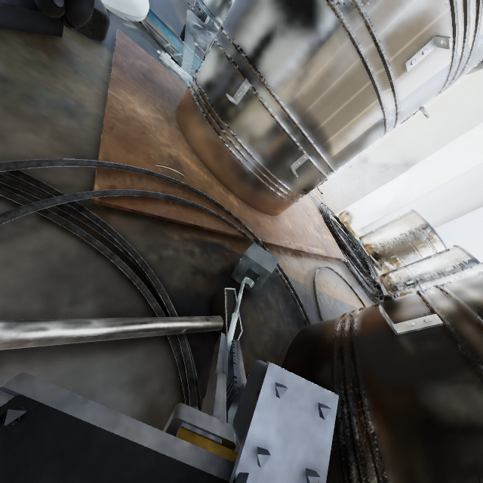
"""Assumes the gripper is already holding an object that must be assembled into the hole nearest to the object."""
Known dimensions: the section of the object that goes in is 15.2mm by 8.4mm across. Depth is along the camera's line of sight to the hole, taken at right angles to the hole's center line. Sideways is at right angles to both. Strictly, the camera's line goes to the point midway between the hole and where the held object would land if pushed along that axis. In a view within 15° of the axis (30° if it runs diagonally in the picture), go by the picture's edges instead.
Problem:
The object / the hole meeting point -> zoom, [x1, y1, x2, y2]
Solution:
[180, 240, 280, 340]
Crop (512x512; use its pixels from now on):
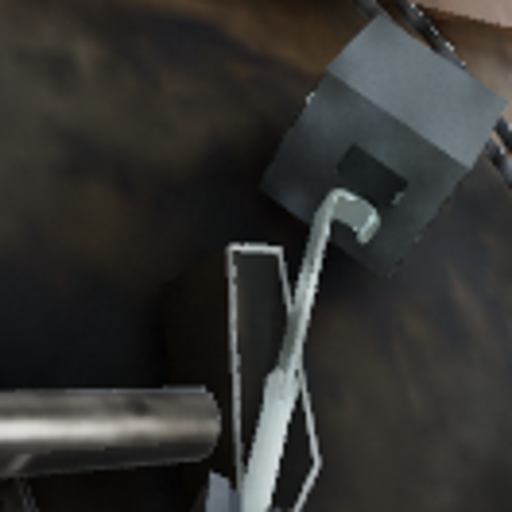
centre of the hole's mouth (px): (371, 176)
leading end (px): (349, 206)
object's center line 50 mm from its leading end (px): (320, 348)
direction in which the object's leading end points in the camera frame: [0.16, -0.43, 0.89]
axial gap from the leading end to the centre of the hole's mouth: 13.2 mm
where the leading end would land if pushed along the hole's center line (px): (368, 181)
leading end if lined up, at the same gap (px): (352, 201)
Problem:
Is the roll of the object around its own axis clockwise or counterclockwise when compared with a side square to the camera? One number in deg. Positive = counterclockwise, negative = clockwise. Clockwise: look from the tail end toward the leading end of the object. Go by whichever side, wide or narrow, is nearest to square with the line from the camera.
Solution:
-18
